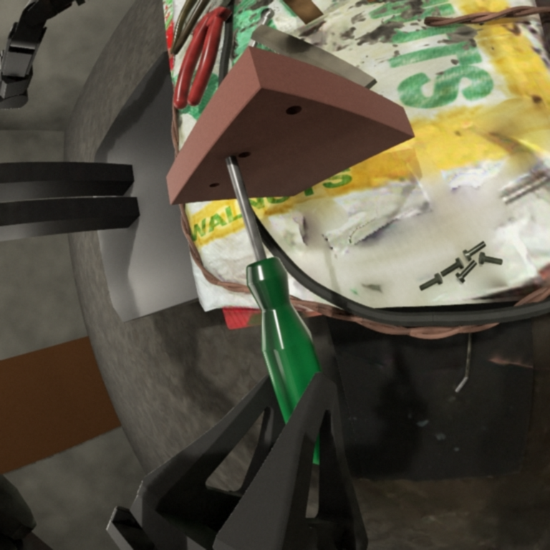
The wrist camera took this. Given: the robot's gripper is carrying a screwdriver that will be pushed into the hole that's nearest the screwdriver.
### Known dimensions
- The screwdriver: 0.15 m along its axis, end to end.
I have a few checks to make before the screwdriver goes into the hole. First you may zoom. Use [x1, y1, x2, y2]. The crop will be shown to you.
[170, 120, 270, 220]
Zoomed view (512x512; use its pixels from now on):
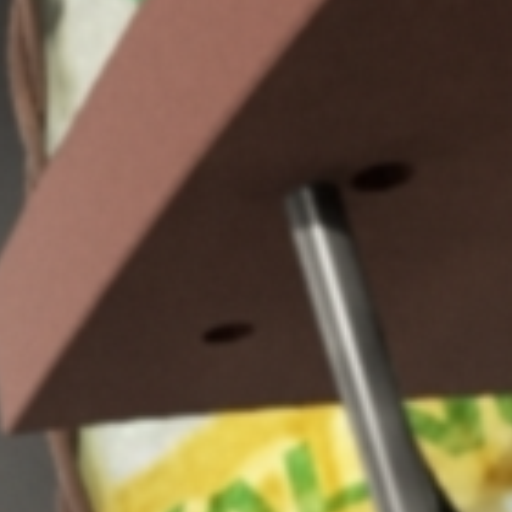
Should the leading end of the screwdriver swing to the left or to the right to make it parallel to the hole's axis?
Right
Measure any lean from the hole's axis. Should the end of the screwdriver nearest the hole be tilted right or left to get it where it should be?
right
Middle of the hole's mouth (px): [382, 177]
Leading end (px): [310, 191]
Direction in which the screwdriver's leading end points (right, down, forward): [-0.29, -0.96, -0.02]
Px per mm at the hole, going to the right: 11.2
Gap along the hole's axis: 0.5 mm
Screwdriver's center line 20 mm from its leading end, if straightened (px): [354, 401]
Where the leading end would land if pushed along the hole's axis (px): [309, 186]
